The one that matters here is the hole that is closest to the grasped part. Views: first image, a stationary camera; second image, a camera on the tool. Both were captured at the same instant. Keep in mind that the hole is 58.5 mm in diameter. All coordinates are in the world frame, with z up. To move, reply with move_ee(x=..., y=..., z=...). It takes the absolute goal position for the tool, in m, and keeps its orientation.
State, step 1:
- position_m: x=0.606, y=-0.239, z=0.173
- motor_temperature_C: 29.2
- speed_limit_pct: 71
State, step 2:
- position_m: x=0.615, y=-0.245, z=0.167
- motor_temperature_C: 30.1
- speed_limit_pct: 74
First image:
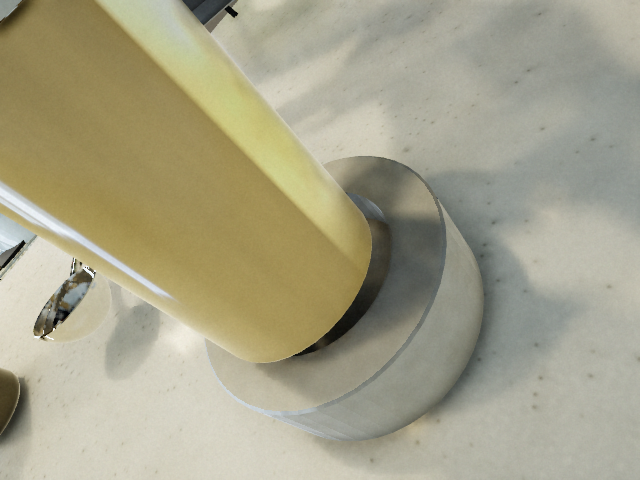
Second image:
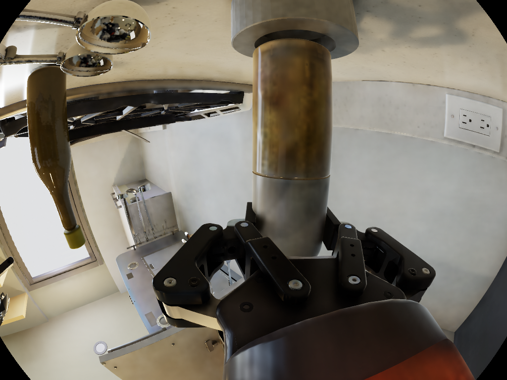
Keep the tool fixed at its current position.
move_ee(x=0.615, y=-0.245, z=0.167)
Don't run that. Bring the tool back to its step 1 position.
move_ee(x=0.606, y=-0.239, z=0.173)
